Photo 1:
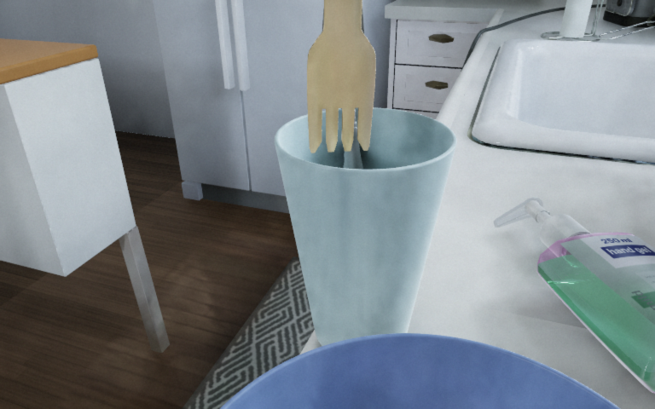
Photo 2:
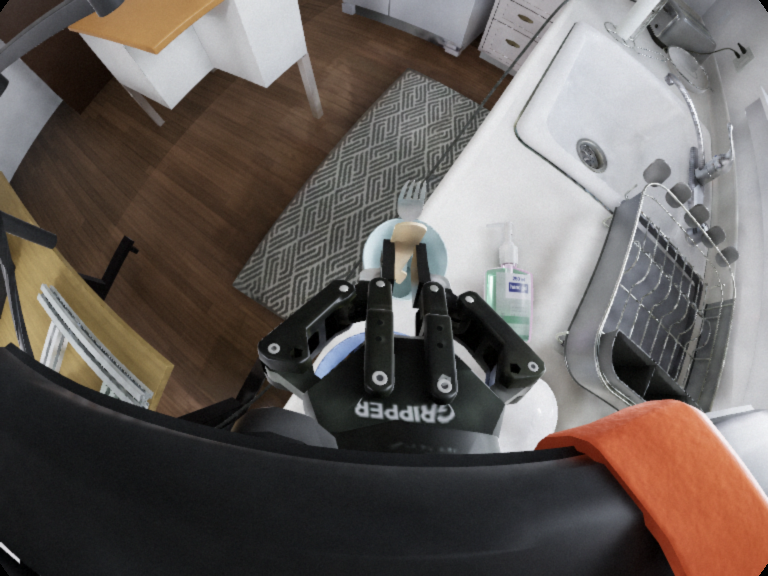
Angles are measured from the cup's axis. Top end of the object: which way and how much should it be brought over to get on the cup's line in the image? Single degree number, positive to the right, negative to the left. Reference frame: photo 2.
-1.9°
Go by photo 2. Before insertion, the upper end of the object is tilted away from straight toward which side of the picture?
Right
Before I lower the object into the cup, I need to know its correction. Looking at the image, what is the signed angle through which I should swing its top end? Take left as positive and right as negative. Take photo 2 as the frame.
1.9°
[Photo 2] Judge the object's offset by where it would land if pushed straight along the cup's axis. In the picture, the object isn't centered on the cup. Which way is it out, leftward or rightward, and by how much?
Leftward, 19.5 mm
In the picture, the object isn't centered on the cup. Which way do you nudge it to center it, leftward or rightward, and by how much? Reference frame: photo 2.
Rightward, 19.5 mm
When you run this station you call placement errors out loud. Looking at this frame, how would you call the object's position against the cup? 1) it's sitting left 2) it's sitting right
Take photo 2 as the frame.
1
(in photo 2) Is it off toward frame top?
No
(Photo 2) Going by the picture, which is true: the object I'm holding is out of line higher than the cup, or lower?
lower
